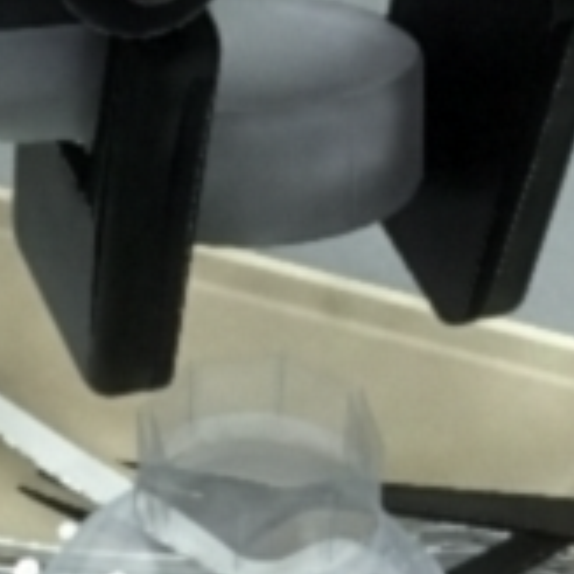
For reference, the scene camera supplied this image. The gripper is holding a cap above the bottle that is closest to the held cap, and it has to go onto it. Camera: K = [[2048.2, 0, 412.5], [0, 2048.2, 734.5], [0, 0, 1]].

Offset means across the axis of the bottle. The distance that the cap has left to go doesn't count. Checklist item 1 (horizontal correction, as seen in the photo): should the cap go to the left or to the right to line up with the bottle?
Right

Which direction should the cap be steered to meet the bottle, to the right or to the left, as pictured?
It should be steered to the right.

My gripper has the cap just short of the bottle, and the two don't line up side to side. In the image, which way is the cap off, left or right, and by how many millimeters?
Left, 2.6 mm

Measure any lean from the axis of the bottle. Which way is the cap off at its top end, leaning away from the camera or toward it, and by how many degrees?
Away from the camera, 12°

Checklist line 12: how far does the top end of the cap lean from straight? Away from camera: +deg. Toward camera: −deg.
12°

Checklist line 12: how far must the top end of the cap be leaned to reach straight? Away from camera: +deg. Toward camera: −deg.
-12°

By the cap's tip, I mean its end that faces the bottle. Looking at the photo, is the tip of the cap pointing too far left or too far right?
It's pointing too far right.

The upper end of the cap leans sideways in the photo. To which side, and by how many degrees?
Left, 6°
